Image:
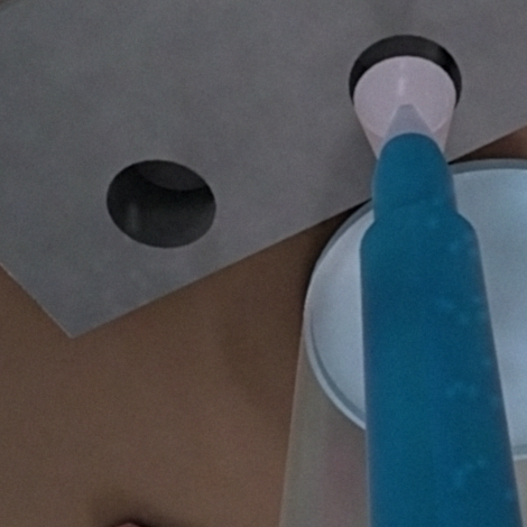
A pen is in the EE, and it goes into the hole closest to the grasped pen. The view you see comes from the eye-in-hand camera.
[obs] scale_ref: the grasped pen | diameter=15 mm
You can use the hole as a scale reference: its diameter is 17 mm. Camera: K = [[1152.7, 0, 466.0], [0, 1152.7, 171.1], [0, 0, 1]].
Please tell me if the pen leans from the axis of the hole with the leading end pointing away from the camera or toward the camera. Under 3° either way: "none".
toward
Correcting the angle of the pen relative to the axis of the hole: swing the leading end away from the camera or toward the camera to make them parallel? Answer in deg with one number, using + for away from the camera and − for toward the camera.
+5
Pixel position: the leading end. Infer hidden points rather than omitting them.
(404, 92)
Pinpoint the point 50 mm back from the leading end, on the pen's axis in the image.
(427, 337)
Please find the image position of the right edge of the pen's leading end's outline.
(451, 89)
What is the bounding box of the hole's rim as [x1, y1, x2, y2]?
[348, 35, 461, 134]
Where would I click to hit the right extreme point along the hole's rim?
(462, 84)
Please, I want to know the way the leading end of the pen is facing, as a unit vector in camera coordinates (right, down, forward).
[-0.10, -0.62, 0.78]
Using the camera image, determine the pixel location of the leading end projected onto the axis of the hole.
(405, 93)
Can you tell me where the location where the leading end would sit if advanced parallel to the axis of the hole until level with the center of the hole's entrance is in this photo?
(404, 84)
